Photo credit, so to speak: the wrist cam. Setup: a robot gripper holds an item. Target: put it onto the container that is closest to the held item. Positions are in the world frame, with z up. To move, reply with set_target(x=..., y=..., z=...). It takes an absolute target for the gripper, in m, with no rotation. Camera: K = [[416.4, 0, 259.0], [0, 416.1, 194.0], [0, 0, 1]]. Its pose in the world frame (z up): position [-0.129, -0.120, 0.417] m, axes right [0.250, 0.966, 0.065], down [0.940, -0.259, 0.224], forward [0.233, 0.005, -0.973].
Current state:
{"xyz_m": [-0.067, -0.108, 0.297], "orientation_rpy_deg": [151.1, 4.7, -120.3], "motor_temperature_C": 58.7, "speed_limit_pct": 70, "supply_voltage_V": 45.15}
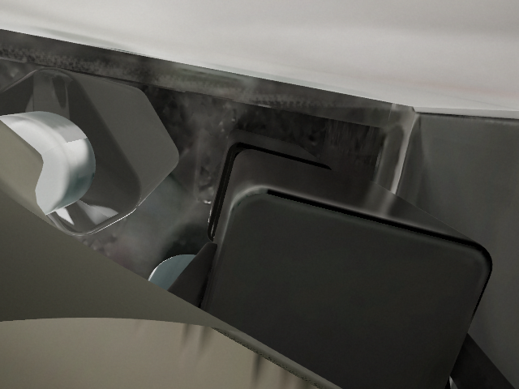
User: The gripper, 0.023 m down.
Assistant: set_target(x=-0.067, y=-0.108, z=0.274)
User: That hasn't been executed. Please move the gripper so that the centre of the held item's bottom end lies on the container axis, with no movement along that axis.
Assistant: set_target(x=-0.064, y=-0.113, z=0.297)
